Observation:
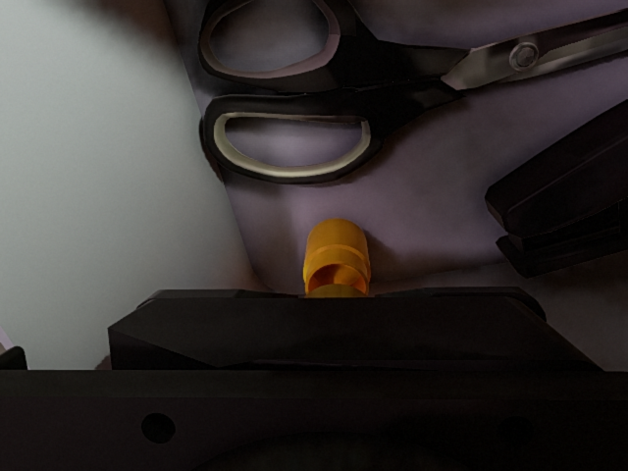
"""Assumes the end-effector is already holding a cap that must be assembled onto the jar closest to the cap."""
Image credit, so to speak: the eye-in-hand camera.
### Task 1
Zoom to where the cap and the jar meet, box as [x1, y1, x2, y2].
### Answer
[250, 210, 430, 390]
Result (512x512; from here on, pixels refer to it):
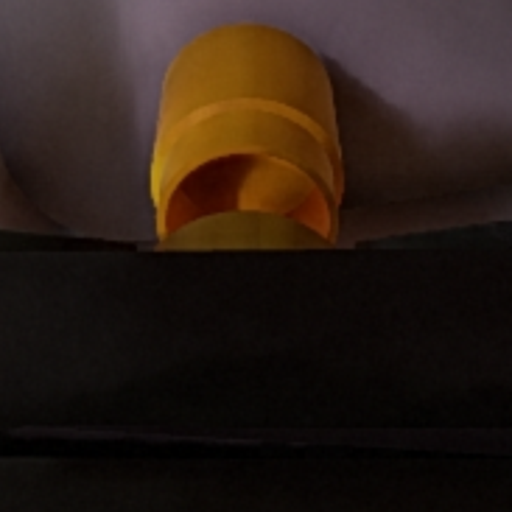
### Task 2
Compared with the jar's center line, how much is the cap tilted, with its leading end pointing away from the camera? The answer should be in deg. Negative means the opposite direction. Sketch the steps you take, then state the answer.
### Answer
If it were straight, the cap would be seen about 39° from end-on
It's seen about 30° from end-on
Its back end leans 39 - 30 = 9° nearer to the camera, so its leading end points further from the camera
=> 9
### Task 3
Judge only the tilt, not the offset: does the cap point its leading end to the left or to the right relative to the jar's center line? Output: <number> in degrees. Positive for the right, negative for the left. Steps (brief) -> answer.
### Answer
Leading end at [246, 319]
10 mm back along its center line: [246, 364]
If it were straight, that would be at [246, 376]
The difference has a component of 0.0 px to the left
At about 8.97 px/mm, that's 0.0 / 8.97 = 0.0 mm
Its back end leans asin(0.0 / 10) = 0° that way
=> 0
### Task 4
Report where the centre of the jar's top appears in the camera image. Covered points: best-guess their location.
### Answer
[246, 223]
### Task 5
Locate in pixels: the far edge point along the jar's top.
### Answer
[247, 297]
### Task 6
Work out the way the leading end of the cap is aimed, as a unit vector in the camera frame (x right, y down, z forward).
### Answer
[0.05, -0.31, 0.95]
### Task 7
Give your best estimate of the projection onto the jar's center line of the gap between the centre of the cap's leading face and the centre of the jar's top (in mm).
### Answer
19.8 mm
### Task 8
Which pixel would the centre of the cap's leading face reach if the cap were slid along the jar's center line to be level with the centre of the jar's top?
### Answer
[245, 225]
